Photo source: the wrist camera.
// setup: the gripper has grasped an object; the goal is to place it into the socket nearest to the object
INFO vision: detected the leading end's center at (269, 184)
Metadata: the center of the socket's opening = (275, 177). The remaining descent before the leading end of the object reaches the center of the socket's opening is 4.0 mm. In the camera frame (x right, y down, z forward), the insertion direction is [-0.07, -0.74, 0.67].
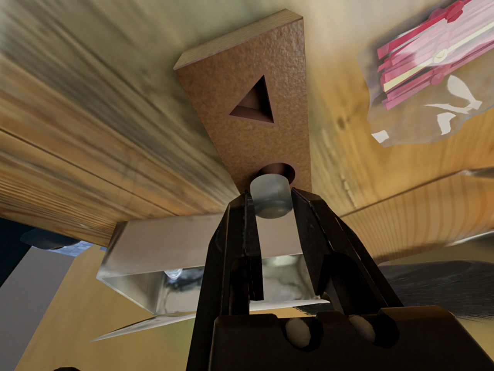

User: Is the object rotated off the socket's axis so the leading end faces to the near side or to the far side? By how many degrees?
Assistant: Near side, 8°
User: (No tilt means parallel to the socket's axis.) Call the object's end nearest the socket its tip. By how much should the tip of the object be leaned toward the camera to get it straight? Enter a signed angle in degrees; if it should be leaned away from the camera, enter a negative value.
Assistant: -8°
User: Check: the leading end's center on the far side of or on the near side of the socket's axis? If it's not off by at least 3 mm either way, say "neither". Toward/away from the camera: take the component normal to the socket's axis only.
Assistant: neither
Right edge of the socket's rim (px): (295, 173)
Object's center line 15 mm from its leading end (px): (272, 208)
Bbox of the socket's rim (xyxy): [255, 162, 295, 190]
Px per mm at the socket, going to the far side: 1.2
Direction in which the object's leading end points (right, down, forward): [-0.04, -0.84, 0.55]
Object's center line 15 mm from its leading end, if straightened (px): (273, 205)
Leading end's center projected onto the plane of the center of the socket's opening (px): (268, 179)
